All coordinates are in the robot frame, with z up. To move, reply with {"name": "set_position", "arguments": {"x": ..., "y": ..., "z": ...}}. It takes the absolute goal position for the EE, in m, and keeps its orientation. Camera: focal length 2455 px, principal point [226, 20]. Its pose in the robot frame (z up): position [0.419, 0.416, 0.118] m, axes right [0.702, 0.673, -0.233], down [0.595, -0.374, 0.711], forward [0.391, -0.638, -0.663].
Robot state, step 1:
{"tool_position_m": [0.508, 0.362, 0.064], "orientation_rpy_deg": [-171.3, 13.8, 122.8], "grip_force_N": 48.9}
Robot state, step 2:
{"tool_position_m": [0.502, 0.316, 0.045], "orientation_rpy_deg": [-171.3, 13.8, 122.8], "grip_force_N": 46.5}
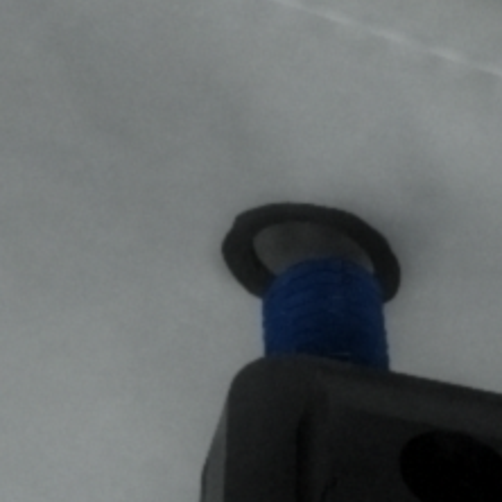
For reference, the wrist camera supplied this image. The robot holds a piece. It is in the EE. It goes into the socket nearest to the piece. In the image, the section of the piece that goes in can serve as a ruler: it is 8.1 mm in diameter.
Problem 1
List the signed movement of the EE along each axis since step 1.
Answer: [-0.006, -0.046, -0.019]
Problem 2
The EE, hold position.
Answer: {"name": "set_position", "arguments": {"x": 0.502, "y": 0.316, "z": 0.045}}
